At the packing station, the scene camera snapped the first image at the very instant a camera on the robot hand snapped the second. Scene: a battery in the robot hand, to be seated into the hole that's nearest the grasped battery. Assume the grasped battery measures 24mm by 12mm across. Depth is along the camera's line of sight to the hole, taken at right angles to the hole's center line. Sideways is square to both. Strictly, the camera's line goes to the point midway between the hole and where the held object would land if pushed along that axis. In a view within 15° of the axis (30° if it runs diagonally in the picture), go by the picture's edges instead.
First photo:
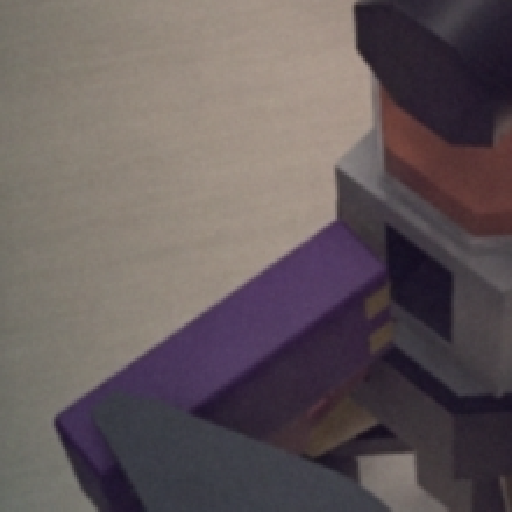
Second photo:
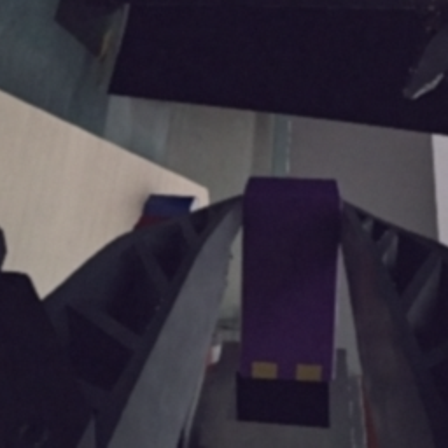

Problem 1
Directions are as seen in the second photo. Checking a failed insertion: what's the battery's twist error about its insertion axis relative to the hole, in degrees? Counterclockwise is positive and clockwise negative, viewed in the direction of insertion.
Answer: 2°
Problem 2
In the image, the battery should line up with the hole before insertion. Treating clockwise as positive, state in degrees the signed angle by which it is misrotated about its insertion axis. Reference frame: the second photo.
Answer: -2°
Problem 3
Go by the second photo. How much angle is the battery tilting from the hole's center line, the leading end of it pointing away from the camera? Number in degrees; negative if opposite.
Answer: -9
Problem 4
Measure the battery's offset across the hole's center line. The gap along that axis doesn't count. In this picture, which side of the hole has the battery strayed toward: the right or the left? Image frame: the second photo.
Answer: It has strayed toward the right.
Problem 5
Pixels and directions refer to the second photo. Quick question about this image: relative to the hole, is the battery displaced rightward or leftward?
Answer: It's displaced rightward.
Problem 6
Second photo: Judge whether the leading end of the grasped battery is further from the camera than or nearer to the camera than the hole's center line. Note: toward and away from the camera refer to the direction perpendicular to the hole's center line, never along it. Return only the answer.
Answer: further
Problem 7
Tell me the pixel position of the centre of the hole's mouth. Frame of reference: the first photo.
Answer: (419, 286)
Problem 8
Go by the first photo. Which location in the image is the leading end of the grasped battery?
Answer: (369, 281)
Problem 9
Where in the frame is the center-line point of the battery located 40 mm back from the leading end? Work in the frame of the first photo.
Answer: (143, 444)
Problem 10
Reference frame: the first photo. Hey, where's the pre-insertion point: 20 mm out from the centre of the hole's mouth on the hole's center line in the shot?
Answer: (327, 380)
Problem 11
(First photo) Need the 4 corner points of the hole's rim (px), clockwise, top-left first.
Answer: (382, 219), (453, 273), (453, 349), (387, 298)
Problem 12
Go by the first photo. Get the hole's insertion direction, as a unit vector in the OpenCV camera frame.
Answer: [0.62, -0.65, 0.44]
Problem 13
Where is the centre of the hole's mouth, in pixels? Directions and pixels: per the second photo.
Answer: (279, 397)
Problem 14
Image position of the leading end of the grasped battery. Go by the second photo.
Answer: (287, 364)
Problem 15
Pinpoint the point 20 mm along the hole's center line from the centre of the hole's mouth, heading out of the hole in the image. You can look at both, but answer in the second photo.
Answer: (280, 334)
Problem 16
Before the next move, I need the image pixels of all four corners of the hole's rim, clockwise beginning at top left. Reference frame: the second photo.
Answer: (235, 369), (329, 376), (330, 429), (225, 420)
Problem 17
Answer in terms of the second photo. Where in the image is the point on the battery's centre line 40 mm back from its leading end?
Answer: (291, 218)
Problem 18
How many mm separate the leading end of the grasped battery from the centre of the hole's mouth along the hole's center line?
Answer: 5 mm
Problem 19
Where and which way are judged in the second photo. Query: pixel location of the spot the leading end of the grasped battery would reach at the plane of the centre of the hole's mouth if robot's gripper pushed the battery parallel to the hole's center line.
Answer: (286, 377)
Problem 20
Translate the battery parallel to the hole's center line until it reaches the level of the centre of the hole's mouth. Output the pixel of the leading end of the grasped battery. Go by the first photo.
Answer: (390, 260)
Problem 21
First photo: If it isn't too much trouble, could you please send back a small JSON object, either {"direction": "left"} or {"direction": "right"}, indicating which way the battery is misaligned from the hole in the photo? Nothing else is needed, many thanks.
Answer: {"direction": "left"}
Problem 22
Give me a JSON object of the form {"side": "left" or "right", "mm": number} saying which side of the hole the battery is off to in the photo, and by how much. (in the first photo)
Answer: {"side": "left", "mm": 6}
